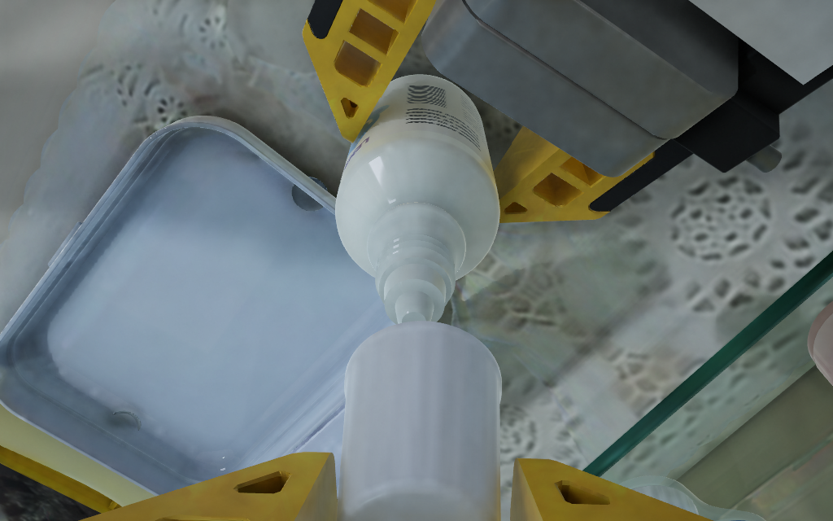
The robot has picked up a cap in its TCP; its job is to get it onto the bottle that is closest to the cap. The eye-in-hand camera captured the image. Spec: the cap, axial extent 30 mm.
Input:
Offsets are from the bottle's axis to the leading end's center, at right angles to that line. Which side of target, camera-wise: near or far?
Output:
Near.
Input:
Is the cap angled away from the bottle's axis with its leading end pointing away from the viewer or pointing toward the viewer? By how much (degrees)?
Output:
toward, 1 degree
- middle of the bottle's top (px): (414, 322)
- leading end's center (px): (423, 383)
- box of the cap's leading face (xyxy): [345, 318, 501, 441]
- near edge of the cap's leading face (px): (426, 318)
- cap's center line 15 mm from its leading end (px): (420, 453)
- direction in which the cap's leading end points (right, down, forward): [0.03, -0.49, 0.87]
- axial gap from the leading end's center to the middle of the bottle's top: 30.6 mm
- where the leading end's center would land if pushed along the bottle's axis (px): (425, 285)
